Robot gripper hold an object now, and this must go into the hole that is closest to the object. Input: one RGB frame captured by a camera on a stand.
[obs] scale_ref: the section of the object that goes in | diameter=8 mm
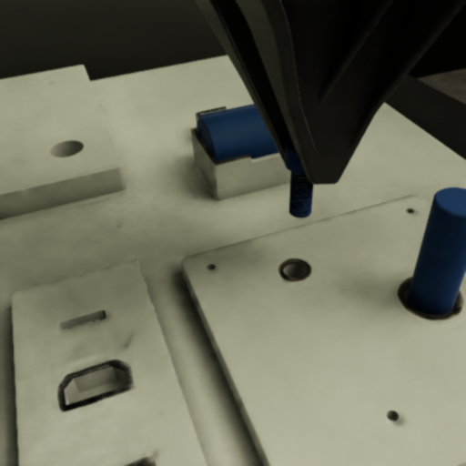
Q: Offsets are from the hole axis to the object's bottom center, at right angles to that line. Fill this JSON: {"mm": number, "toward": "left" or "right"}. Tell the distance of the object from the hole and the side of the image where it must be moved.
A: {"mm": 1.6, "toward": "left"}
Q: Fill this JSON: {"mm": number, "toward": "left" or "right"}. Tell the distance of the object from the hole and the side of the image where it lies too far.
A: {"mm": 1.6, "toward": "right"}
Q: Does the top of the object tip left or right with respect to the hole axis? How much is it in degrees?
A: 2° right
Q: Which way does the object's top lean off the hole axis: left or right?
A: right
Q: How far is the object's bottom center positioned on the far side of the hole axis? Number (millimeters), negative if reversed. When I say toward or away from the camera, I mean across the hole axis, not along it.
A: 5.8
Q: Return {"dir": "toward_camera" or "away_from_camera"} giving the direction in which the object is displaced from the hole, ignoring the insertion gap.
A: {"dir": "away_from_camera"}
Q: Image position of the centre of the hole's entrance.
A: (294, 269)
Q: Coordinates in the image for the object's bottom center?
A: (300, 212)
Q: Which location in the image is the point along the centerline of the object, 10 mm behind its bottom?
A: (301, 189)
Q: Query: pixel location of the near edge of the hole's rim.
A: (294, 277)
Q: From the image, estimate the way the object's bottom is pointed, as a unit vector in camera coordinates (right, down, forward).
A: [0.03, 0.79, 0.61]
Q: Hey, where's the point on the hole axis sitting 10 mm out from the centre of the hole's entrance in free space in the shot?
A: (295, 250)
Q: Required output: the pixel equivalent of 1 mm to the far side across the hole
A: 1.8
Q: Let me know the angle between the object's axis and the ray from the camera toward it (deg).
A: 55
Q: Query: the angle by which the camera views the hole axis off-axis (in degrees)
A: 47
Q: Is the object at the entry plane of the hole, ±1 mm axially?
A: no
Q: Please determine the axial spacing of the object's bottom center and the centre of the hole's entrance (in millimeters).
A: 23.2
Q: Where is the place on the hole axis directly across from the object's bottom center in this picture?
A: (295, 221)
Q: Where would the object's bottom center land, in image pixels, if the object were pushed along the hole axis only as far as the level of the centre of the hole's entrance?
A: (299, 259)
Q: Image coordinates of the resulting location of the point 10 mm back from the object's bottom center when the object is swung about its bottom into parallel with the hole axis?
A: (300, 189)
